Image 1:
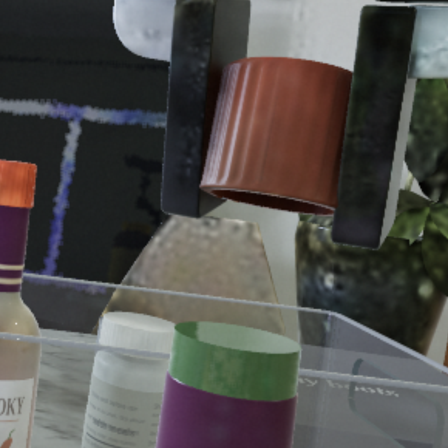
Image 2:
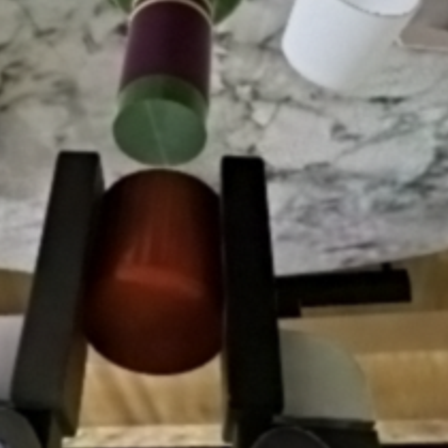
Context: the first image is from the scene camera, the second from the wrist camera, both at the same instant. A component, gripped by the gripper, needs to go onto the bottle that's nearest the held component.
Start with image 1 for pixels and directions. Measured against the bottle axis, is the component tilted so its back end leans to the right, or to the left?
Right

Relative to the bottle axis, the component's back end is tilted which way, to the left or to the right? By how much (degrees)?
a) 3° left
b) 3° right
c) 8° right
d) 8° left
b

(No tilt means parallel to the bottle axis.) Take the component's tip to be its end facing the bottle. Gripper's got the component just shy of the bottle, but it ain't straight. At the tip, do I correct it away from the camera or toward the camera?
Away

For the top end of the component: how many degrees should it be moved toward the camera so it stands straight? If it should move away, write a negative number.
+8°

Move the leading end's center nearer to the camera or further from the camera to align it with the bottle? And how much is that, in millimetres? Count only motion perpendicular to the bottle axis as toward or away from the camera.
1.4 mm nearer

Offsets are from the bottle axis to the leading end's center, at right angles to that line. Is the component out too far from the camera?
Yes

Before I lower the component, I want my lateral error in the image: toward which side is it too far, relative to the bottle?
The right.
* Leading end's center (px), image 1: (271, 202)
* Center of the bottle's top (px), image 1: (236, 335)
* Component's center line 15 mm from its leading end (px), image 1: (288, 115)
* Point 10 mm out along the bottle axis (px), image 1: (244, 276)
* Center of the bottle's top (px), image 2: (159, 134)
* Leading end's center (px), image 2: (162, 219)
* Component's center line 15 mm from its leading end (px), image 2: (157, 288)
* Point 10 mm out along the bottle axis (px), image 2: (155, 171)
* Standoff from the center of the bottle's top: 22.6 mm
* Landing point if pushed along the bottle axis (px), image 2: (170, 128)
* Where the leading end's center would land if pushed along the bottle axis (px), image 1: (253, 337)

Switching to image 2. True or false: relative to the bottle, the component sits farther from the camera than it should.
False

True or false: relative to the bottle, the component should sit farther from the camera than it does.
True

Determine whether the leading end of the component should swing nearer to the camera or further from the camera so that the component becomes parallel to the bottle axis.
Nearer

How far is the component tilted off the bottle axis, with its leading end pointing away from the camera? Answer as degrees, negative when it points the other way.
+8
